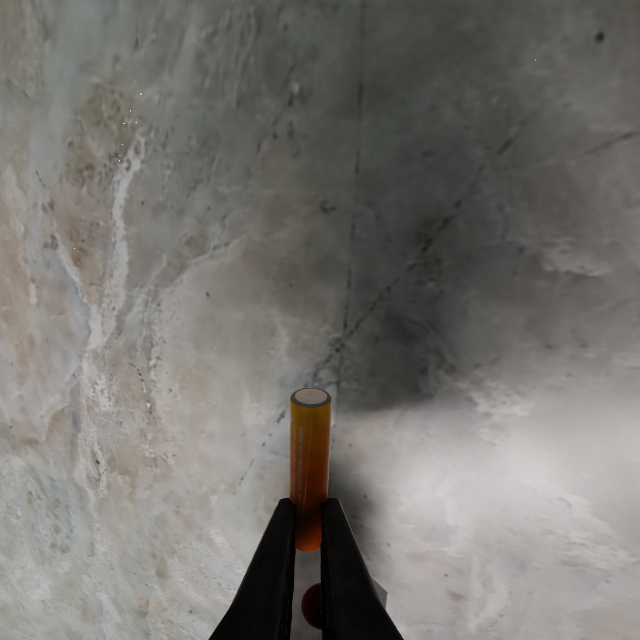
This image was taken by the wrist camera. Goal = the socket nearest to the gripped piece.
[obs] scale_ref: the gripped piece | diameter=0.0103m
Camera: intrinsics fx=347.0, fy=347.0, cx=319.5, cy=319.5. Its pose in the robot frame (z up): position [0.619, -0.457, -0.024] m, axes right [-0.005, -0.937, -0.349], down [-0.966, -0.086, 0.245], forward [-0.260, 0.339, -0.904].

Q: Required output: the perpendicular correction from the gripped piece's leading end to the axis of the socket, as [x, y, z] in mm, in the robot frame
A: [-0.3, -6.1, 1.3]

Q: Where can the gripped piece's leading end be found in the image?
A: (307, 539)

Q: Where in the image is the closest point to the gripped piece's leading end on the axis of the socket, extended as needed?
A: (326, 551)

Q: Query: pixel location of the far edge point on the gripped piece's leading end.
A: (308, 524)

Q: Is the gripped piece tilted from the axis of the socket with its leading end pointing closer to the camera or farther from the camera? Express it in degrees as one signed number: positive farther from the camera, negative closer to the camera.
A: -1

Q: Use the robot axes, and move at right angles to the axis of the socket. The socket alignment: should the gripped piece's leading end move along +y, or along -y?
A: -y

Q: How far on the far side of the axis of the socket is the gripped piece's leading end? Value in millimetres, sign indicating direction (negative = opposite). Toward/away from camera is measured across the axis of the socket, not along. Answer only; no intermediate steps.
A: 3

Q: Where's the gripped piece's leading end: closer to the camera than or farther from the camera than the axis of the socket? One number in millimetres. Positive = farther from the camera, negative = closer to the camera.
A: 3

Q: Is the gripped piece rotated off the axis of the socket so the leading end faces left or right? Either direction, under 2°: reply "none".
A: none

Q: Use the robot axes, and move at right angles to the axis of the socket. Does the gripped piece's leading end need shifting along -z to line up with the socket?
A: no

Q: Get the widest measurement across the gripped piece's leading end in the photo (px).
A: 36 px

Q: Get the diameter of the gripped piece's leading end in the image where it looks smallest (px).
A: 32 px

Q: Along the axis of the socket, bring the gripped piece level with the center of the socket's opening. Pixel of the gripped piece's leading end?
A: (305, 592)

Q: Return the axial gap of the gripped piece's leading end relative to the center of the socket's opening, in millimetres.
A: 20 mm

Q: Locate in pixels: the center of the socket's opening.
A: (323, 605)
